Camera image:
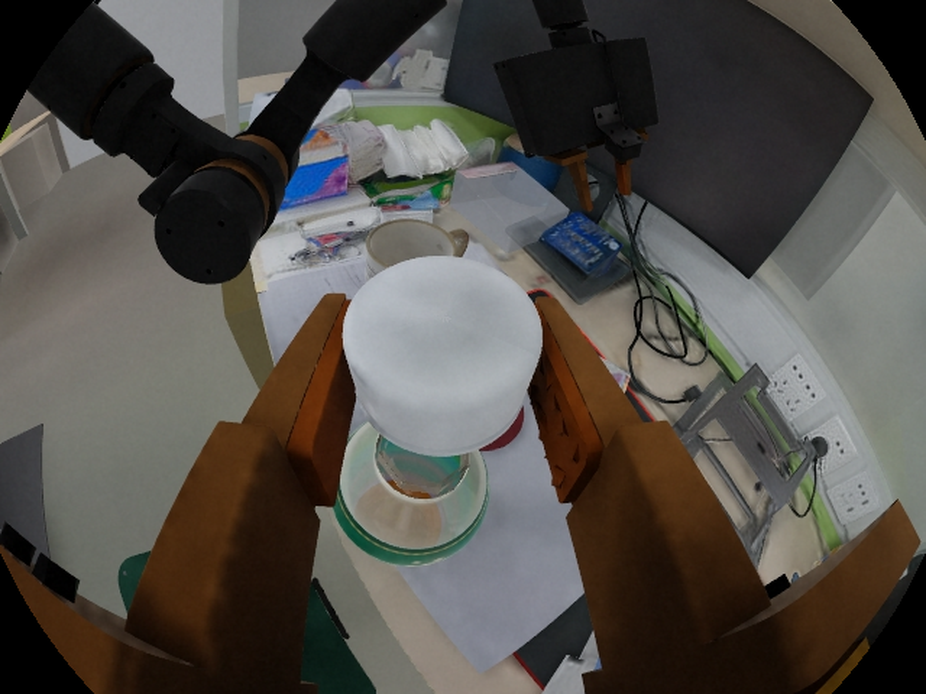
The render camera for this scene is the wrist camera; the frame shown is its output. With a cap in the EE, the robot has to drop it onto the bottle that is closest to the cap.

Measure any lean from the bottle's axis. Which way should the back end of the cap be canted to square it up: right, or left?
It should be canted right.

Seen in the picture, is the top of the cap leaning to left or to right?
left

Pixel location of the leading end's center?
(440, 375)

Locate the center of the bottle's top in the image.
(426, 442)

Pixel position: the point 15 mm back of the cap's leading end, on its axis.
(443, 320)

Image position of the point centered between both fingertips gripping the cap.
(440, 326)

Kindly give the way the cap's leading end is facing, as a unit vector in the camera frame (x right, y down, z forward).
[-0.07, 0.59, 0.80]

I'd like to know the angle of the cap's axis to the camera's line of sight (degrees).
32°

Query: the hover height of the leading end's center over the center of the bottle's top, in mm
31.6 mm

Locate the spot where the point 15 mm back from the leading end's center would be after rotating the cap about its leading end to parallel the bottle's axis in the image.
(459, 321)

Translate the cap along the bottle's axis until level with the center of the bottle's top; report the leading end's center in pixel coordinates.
(419, 439)

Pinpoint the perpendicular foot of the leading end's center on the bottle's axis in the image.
(450, 379)
